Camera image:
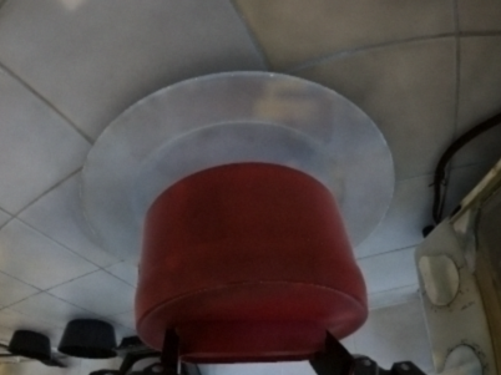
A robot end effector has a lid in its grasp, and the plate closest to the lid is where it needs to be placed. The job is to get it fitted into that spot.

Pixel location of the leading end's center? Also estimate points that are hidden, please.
[242, 236]

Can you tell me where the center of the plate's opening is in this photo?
[240, 217]

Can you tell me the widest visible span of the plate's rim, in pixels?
302 px

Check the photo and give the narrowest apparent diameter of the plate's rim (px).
199 px

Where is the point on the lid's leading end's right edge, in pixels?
[338, 229]

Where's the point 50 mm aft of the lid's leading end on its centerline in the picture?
[249, 315]

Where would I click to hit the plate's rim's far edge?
[246, 283]

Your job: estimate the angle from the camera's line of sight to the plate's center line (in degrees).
52.4°

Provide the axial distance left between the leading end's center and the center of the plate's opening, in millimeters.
23 mm

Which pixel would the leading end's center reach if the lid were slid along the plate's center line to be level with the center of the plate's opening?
[239, 206]

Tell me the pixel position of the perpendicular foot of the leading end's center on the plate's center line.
[243, 247]

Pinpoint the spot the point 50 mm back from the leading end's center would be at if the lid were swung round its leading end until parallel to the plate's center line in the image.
[248, 316]

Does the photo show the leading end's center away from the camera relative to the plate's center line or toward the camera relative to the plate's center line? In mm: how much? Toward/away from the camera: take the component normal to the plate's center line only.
Toward, 12 mm

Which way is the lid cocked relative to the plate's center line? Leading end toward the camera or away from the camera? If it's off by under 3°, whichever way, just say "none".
none

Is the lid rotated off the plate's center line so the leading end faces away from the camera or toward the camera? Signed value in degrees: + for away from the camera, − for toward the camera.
1.2
